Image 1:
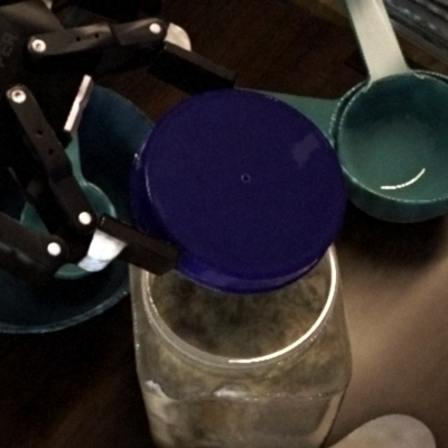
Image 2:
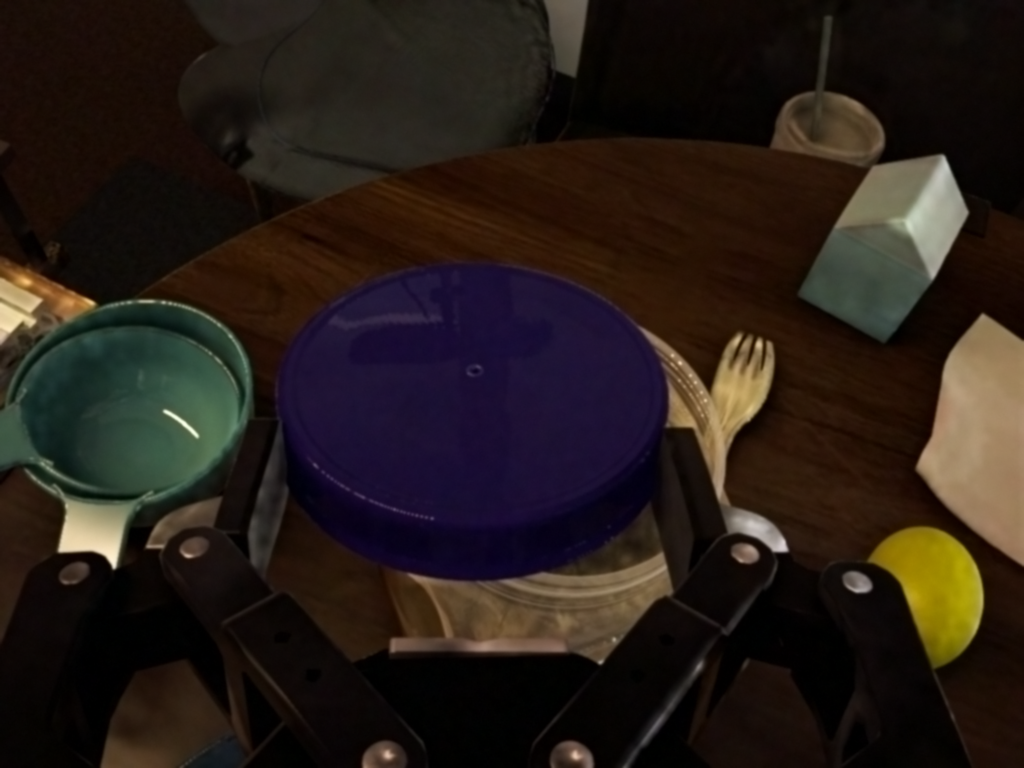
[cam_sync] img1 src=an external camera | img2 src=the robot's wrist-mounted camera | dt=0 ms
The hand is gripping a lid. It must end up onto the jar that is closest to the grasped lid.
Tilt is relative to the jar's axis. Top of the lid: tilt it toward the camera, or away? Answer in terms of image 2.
Toward
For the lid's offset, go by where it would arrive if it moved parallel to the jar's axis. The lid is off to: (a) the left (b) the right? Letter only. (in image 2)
a
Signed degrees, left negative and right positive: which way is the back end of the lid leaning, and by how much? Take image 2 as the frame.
-4°
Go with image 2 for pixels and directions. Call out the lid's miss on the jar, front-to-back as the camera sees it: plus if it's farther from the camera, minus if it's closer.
-13.9 mm
